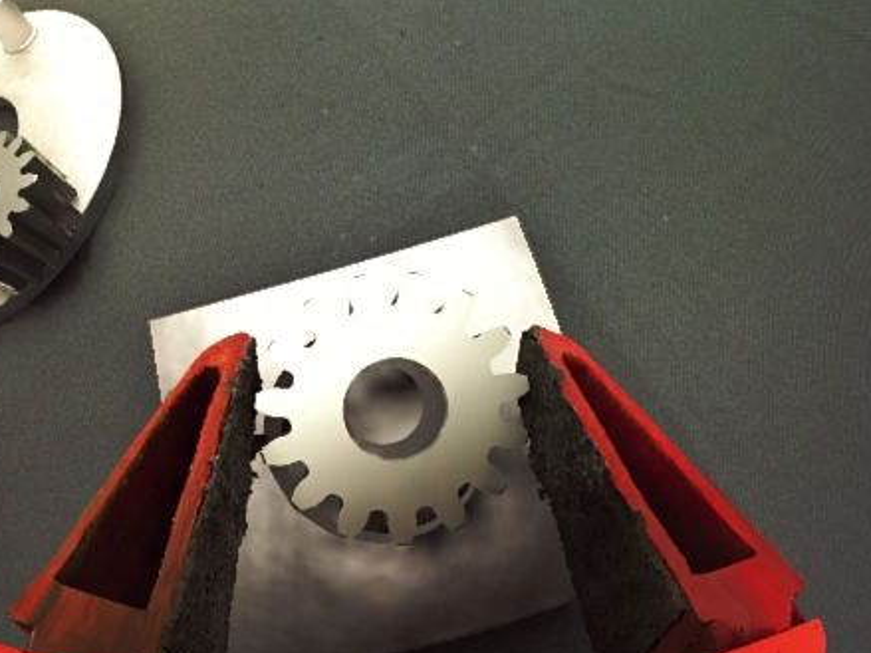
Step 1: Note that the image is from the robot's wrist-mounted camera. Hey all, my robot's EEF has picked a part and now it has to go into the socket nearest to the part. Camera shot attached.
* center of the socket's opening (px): [376, 429]
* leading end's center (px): [383, 405]
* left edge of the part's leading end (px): [272, 405]
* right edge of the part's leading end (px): [492, 399]
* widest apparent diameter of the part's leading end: 219 px
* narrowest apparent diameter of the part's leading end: 214 px
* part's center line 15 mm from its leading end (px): [390, 407]
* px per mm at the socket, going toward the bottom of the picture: 4.9
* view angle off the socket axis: 6°
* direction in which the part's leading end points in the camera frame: [-0.02, 0.31, 0.95]
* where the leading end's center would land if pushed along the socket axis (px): [386, 407]
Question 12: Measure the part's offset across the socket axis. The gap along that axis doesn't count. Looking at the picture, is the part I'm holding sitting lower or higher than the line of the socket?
higher
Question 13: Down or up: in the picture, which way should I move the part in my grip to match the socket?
down
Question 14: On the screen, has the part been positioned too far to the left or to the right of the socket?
It has been positioned too far to the right.
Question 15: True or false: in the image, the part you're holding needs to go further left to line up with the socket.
True
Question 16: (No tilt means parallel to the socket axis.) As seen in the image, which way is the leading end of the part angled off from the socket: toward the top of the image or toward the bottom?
top
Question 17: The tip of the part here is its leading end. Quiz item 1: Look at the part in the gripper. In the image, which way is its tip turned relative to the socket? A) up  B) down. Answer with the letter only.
A
